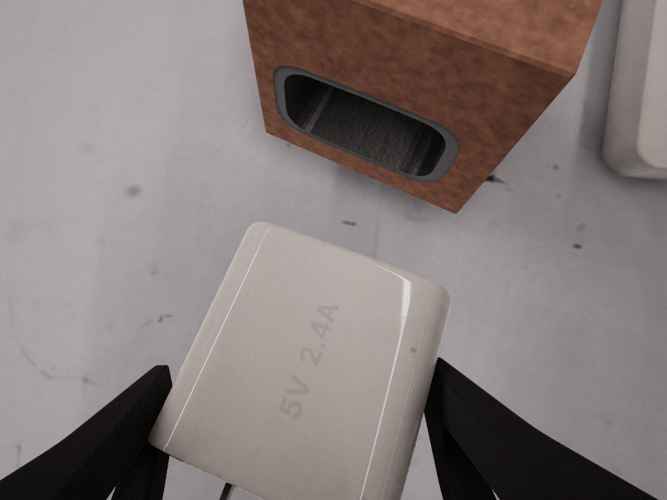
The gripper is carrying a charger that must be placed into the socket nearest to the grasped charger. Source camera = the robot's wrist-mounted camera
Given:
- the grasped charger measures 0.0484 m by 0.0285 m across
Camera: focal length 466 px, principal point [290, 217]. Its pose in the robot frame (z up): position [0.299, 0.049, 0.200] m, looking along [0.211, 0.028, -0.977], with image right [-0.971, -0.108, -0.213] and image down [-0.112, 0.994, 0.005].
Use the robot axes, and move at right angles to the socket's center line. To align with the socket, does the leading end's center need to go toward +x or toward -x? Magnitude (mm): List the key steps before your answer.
Move to the right ≈ -13.4 mm, along [-0.93, 0.34, -0.10]
Move further from the camera ≈ 17.9 mm, along [0.21, 0.33, -0.92]
x: -13.4 × -0.93 + 17.9 × 0.21 = 16.2 mm
Final answer: +x, 16.2 mm
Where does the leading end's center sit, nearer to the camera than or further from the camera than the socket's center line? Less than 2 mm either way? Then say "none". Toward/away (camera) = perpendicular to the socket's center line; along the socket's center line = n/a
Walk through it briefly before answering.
Leading end at [345, 268], socket at [359, 128]
Gap along the axis ≈ 46.0 mm
Pushed straight in, it lands at [417, 117]
Its miss has a component of 34.1 px nearer to the camera
Scale that way ≈ 1.9 px/mm
Offset = 34.1 / 1.9 = 17.9 mm
Final answer: nearer
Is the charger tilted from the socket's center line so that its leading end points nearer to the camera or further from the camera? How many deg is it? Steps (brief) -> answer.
If it were straight, the charger would be seen about 76° from end-on
It's seen about 70° from end-on
Its back end leans 76 - 70 = 6° nearer to the camera, so its leading end points further from the camera
Final answer: further, 6°
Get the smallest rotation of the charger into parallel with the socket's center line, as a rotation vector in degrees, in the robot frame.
[-5, 4, -5]
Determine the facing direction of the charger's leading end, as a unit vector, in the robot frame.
[-0.18, -0.86, -0.47]
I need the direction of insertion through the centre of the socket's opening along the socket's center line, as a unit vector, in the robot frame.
[-0.28, -0.88, -0.38]
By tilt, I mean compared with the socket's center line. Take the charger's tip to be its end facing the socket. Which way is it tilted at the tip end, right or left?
left
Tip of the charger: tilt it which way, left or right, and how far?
5° to the right
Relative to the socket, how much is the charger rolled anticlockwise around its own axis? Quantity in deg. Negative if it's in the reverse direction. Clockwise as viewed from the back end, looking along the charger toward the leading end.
2
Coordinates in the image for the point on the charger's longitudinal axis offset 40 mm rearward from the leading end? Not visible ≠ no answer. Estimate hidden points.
[282, 440]
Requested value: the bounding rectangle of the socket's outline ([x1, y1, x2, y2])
[284, 74, 445, 175]
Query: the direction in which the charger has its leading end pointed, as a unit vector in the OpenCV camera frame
[0.37, -0.84, 0.40]
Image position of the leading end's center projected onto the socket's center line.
[291, 258]
